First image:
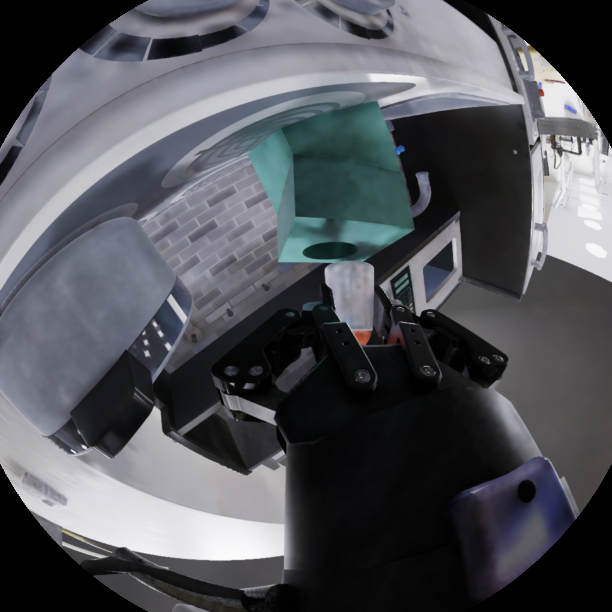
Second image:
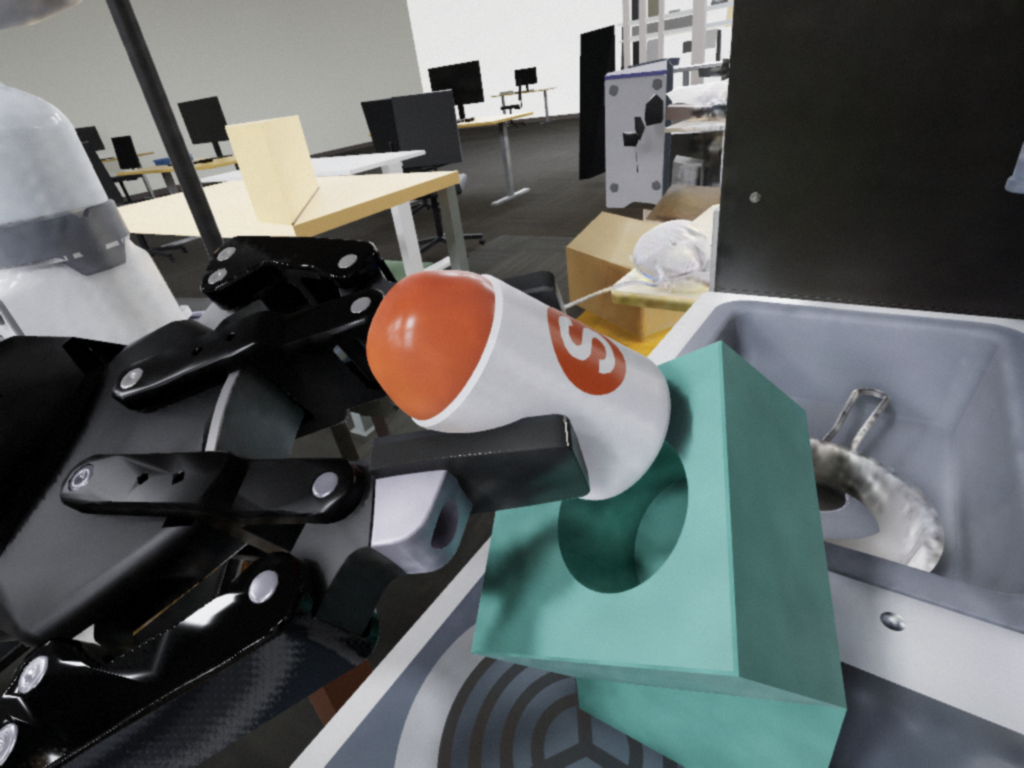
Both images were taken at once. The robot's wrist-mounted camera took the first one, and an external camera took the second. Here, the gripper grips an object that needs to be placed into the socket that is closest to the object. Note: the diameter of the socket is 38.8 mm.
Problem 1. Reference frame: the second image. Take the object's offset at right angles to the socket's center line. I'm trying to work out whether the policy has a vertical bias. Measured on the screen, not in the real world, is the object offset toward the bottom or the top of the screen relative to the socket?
Top
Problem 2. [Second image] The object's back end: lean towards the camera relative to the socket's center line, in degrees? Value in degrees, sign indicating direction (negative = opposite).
1
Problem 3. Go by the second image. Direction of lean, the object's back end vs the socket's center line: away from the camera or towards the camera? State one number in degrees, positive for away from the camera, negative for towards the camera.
-1
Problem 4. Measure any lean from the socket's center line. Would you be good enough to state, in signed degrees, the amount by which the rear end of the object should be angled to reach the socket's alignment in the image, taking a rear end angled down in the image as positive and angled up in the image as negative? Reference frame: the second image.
-4°
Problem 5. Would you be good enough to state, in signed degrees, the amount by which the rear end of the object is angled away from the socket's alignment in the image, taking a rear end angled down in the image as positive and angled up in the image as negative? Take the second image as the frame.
+4°
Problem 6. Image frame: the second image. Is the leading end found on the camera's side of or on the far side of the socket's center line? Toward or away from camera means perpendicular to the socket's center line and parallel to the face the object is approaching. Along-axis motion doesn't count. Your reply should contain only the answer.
far side
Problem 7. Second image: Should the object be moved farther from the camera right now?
No
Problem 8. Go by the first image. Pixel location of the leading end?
(349, 267)
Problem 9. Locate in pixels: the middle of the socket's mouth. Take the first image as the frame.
(330, 251)
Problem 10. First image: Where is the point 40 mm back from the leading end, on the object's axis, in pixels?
(350, 322)
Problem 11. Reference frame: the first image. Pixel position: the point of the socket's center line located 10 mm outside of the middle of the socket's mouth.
(331, 265)
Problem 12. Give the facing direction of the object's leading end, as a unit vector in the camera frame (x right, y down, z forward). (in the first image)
[0.01, -0.99, 0.12]
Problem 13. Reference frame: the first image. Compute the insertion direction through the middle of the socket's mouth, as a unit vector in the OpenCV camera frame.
[-0.05, -0.99, 0.09]
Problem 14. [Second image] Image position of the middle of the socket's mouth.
(616, 506)
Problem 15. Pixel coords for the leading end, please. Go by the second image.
(610, 426)
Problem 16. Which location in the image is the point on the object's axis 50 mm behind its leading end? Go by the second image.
(428, 337)
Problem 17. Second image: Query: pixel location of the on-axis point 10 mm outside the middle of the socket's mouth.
(587, 492)
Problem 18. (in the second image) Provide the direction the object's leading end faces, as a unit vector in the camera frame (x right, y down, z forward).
[0.77, 0.37, 0.52]
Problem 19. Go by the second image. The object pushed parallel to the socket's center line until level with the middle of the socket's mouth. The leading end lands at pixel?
(636, 442)
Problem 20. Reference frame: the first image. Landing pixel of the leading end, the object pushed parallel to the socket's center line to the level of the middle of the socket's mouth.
(348, 254)
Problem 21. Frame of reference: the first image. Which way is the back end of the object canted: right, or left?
It's canted left.
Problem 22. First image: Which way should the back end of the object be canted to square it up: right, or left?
It should be canted right.
